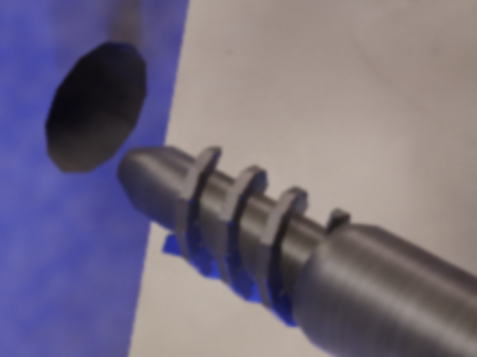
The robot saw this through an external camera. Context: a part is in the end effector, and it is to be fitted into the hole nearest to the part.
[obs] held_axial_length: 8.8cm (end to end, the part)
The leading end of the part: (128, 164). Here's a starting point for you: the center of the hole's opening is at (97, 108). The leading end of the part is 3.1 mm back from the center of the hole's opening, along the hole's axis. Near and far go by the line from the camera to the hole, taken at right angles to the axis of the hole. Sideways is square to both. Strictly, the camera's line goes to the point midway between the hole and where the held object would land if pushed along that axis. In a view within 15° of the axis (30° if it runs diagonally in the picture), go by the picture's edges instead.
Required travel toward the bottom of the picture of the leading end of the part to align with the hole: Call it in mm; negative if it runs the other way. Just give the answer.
-3.6
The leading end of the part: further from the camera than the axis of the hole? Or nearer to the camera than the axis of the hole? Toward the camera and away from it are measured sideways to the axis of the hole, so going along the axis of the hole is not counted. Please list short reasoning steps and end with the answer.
Leading end at (128, 164), hole at (97, 108)
Gap along the axis ≈ 3.1 mm
Pushed straight in, it lands at (107, 152)
Its miss has a component of 30.2 px further from the camera
Scale that way ≈ 5.49 px/mm
Offset = 30.2 / 5.49 = 5.5 mm
=> further
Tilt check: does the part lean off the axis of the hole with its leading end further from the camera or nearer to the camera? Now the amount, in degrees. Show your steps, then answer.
If it were straight, the part would be seen about 56° from end-on
It's seen about 57° from end-on
Its tail end leans 57 - 56 = 1° further from the camera, so its leading end points nearer to the camera
=> 1° nearer
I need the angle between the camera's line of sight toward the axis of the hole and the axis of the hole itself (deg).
54
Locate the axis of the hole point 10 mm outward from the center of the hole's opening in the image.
(168, 146)
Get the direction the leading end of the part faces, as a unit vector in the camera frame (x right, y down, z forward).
[-0.63, -0.36, 0.69]
